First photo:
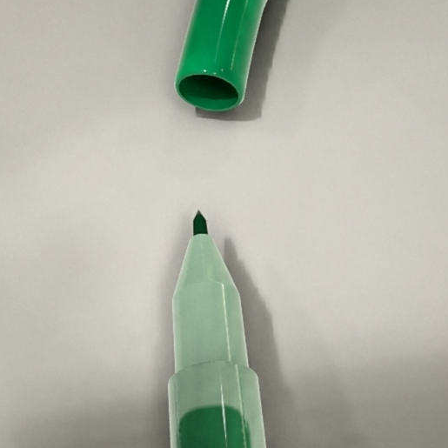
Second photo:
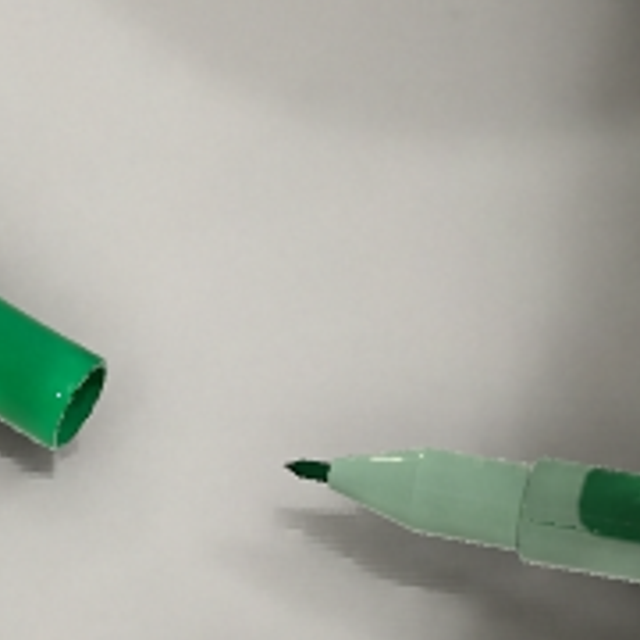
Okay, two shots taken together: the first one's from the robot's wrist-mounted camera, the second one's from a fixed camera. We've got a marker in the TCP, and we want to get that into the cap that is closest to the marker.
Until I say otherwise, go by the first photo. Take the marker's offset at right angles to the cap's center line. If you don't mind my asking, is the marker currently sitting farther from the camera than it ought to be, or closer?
closer

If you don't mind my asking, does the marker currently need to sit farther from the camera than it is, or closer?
farther

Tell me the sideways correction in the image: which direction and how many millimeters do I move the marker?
Left, 2.1 mm

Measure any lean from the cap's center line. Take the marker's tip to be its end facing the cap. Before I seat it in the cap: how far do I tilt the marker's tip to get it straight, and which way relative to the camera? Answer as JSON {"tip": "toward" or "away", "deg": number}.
{"tip": "toward", "deg": 15}

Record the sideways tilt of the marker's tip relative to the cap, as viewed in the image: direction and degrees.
Left, 13°

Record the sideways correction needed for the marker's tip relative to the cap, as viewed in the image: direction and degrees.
Right, 13°
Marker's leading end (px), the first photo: [198, 209]
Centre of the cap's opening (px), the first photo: [208, 92]
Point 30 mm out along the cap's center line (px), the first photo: [167, 281]
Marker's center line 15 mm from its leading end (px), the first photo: [206, 307]
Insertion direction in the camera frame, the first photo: [0.19, -0.90, 0.38]
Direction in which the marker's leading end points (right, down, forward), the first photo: [-0.06, -0.81, 0.59]
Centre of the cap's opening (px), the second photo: [80, 405]
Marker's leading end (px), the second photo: [281, 464]
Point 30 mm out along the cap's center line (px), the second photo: [339, 555]
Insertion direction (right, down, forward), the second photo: [-0.83, -0.48, 0.30]
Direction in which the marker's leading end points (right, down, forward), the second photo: [-0.95, -0.16, 0.29]
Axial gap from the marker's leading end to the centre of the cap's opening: 20.9 mm
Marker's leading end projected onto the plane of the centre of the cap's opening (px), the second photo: [101, 360]
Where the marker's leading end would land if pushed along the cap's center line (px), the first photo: [226, 77]
